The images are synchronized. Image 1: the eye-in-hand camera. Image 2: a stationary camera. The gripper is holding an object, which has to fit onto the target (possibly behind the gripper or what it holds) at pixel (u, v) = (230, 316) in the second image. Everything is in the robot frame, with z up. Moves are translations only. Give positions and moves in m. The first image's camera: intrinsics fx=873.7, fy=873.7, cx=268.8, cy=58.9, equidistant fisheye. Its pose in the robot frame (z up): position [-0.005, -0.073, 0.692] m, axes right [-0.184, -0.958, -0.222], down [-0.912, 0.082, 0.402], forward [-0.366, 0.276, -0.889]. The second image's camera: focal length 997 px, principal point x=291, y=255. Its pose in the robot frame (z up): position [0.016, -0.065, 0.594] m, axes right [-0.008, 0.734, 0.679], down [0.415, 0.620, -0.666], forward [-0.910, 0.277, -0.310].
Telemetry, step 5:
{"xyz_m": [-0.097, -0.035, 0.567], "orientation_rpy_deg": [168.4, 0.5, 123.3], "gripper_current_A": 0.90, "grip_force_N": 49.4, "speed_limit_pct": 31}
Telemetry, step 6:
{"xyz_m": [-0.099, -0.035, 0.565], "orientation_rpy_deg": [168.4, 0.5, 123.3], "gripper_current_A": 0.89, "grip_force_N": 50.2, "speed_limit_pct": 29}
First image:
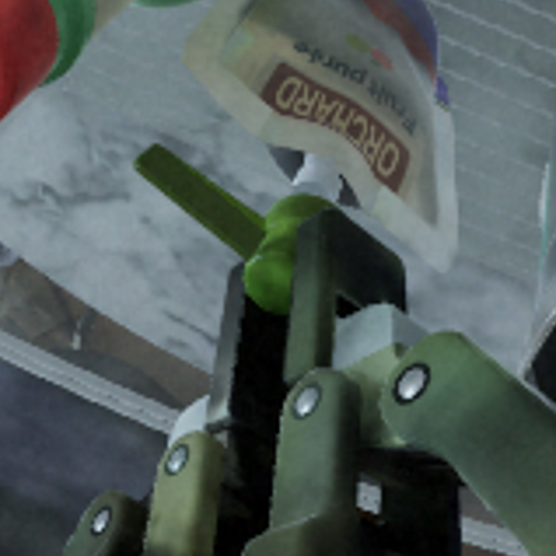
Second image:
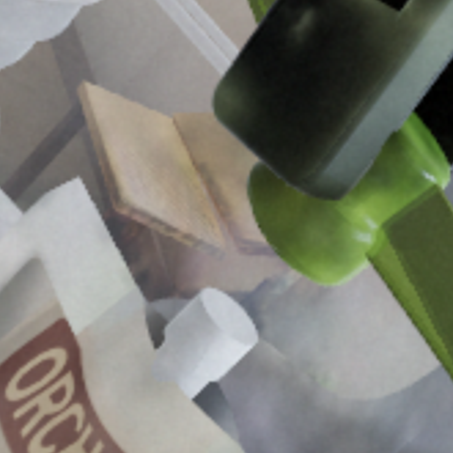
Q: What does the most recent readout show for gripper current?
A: 0.89 A

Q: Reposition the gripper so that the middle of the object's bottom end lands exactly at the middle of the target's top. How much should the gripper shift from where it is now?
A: [-0.002, 0.003, -0.014]

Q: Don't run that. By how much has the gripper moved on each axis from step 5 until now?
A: [-0.002, 0.000, -0.002]
